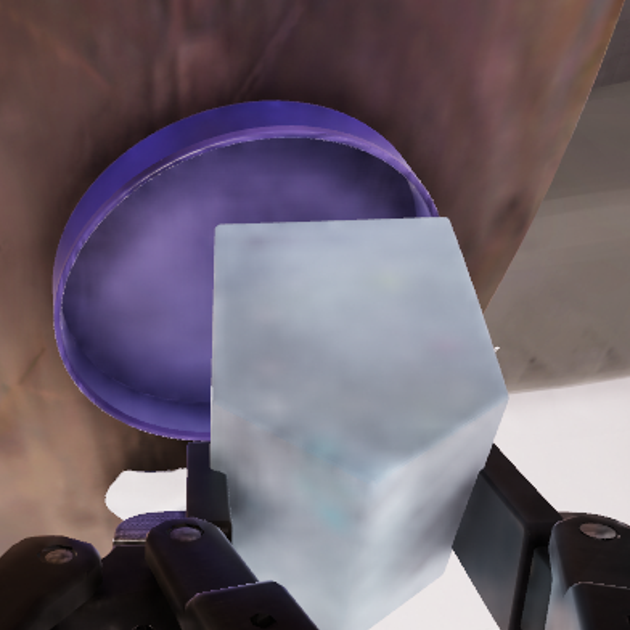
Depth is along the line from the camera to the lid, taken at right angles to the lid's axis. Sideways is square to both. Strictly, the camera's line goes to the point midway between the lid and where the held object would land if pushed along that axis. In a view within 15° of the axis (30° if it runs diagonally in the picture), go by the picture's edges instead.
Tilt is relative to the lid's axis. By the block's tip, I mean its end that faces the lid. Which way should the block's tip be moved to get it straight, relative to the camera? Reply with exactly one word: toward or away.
toward
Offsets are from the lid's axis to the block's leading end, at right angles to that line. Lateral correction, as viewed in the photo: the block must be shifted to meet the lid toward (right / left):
Left
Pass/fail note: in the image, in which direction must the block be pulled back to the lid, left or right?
Left
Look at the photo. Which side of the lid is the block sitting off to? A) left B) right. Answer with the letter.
B
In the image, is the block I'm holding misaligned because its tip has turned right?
Yes
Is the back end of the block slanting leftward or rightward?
It slants leftward.
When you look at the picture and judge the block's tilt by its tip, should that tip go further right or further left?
The tip should go further left.
